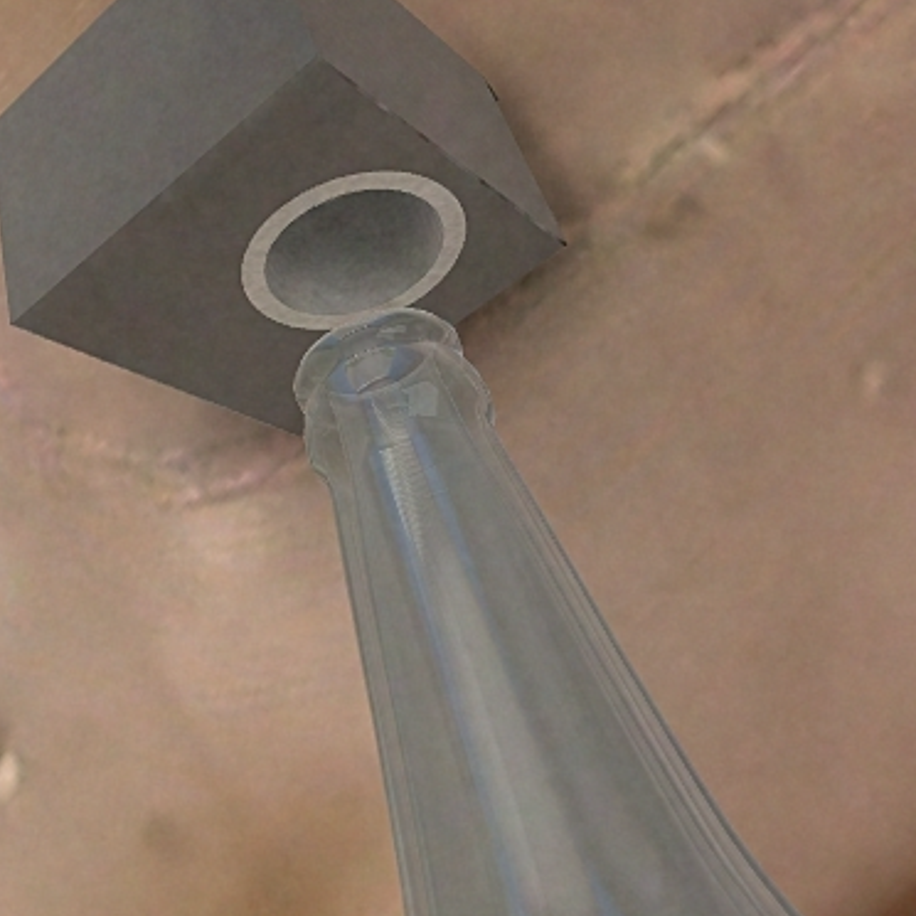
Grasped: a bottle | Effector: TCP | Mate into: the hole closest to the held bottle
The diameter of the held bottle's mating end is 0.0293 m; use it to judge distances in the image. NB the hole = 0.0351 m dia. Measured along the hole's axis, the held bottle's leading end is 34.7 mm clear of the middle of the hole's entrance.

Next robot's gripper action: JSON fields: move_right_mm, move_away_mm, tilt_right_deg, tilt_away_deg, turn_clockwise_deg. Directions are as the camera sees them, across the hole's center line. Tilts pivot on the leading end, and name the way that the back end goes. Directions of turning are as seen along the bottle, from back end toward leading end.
{"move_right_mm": 2.8, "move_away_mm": 17.8, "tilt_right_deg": -1, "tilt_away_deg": -3, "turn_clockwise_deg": 0}
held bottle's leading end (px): (373, 356)
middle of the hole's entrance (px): (355, 255)
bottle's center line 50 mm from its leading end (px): (482, 652)
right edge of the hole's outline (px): (443, 225)
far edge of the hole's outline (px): (373, 307)
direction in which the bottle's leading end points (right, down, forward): [-0.29, -0.78, 0.55]
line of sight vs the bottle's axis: 59°
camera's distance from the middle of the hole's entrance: 22.0 cm
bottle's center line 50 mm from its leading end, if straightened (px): (474, 650)
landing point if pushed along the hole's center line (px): (319, 201)
